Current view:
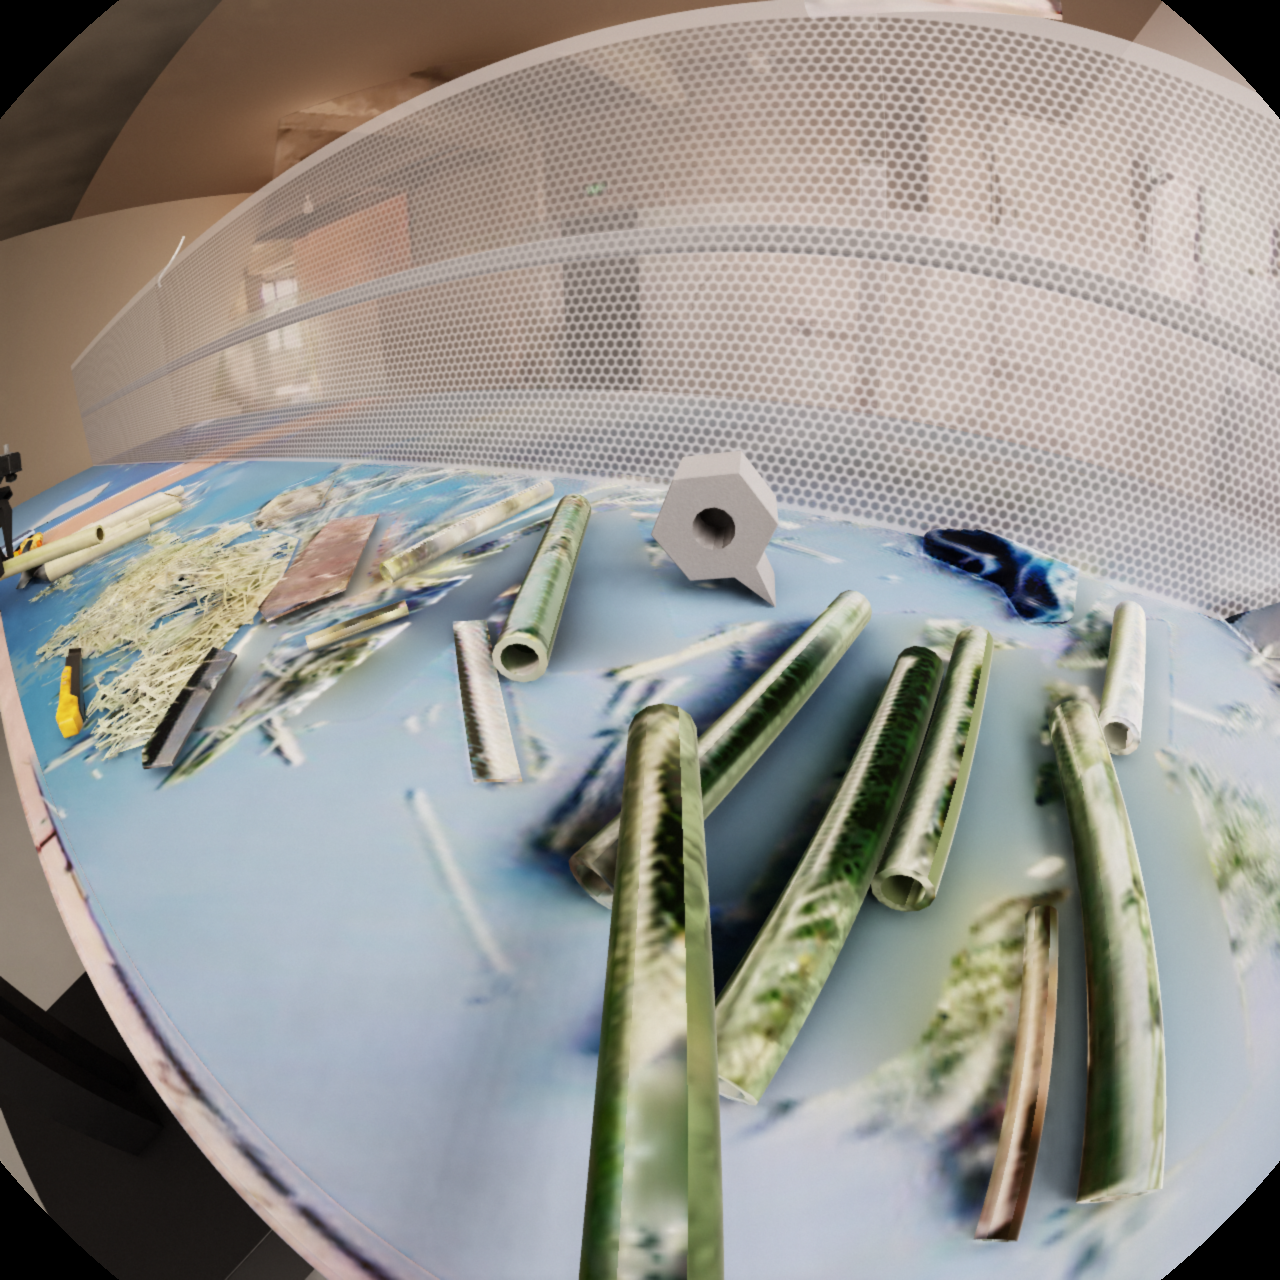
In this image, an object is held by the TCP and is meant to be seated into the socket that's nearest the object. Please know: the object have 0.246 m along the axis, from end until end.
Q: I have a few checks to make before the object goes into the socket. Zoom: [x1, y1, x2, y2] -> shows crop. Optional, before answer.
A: [280, 430, 900, 1050]
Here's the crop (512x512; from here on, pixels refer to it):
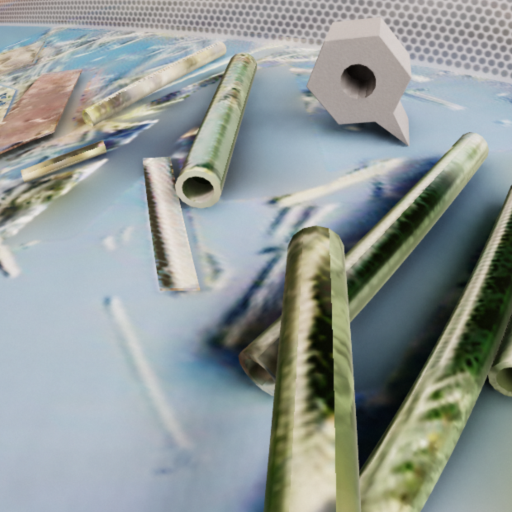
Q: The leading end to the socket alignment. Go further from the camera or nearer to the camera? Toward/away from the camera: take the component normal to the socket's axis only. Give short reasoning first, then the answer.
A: Leading end at (315, 250), socket at (358, 81)
Gap along the axis ≈ 179.8 mm
Pushed straight in, it lands at (351, 87)
Its miss has a component of 7.0 px further from the camera
Scale that way ≈ 1.22 px/mm
Offset = 7.0 / 1.22 = 5.7 mm
So: Nearer
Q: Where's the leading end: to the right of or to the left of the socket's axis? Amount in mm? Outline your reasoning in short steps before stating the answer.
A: Leading end at (315, 250), socket at (358, 81)
Gap along the axis ≈ 179.8 mm
Pushed straight in, it lands at (351, 87)
Its miss has a component of 5.1 px to the left
Scale that way ≈ 1.33 px/mm
Offset = 5.1 / 1.33 = 3.8 mm
So: Left, 3.8 mm
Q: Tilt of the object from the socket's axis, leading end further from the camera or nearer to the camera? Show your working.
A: Leading end at (315, 250)
50 mm back along its center line: (315, 334)
If it were straight, that would be at (293, 343)
The difference has a component of 11.6 px nearer to the camera
At about 1.64 px/mm, that's 11.6 / 1.64 = 7.1 mm
Its tail end leans asin(7.1 / 50) = 8° that way, so its leading end points further from the camera
So: Further
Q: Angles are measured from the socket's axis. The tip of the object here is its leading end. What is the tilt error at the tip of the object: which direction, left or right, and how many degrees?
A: Left, 8°
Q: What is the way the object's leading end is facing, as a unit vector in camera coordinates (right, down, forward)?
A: [0.03, -0.44, 0.90]
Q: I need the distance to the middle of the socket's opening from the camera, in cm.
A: 35.4 cm
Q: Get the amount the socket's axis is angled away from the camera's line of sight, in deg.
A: 22 degrees
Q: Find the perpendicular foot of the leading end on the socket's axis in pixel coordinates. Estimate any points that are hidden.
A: (326, 242)
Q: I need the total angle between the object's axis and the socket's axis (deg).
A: 11 degrees
